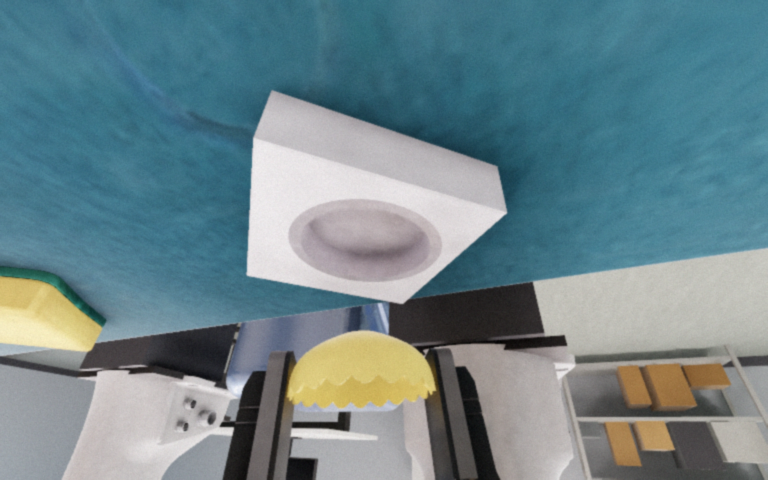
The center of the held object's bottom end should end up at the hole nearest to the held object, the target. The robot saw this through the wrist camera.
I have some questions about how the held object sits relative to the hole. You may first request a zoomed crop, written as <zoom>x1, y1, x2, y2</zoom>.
<zoom>190, 130, 540, 480</zoom>
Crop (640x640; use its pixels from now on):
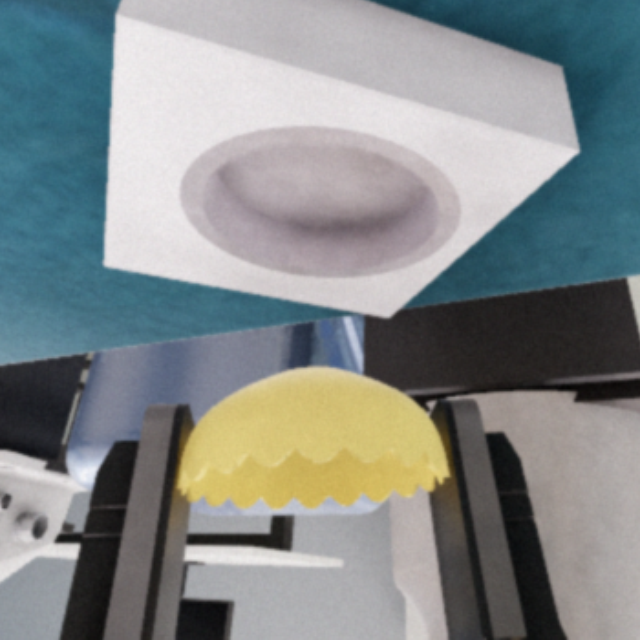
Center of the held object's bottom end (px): x=312, y=380
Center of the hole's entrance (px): x=321, y=216
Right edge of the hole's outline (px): x=438, y=225
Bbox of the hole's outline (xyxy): [202, 142, 439, 270]
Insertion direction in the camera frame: [0.04, -0.84, 0.55]
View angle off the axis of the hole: 58°
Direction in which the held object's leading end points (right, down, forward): [-0.06, -0.83, 0.56]
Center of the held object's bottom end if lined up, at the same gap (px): x=309, y=359
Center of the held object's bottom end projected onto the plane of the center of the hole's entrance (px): x=322, y=245
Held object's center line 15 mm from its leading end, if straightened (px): x=306, y=461
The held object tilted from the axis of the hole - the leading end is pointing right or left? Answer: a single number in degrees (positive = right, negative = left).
-6
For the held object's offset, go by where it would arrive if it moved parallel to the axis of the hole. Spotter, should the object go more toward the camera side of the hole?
Yes
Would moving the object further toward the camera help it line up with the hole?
Yes
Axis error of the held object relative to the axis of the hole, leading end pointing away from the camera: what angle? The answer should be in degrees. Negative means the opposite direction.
1
